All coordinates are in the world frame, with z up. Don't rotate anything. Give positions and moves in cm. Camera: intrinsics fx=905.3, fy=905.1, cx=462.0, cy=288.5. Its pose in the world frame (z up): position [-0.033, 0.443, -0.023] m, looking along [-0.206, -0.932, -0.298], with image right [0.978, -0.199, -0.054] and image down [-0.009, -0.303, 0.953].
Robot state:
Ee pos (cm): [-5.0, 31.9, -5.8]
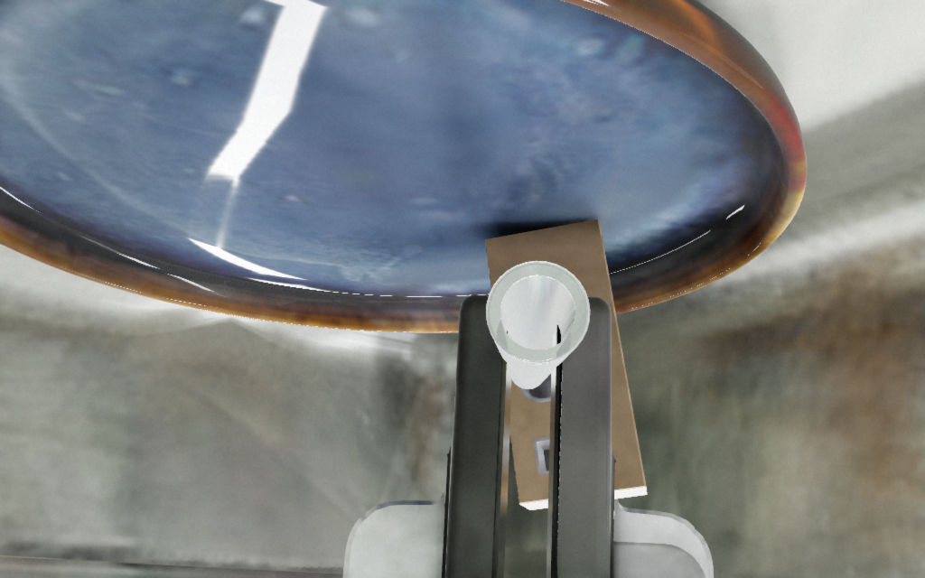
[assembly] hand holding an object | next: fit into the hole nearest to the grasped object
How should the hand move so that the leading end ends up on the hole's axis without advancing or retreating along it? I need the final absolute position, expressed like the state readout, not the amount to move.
[-4.7, 31.9, -5.8]
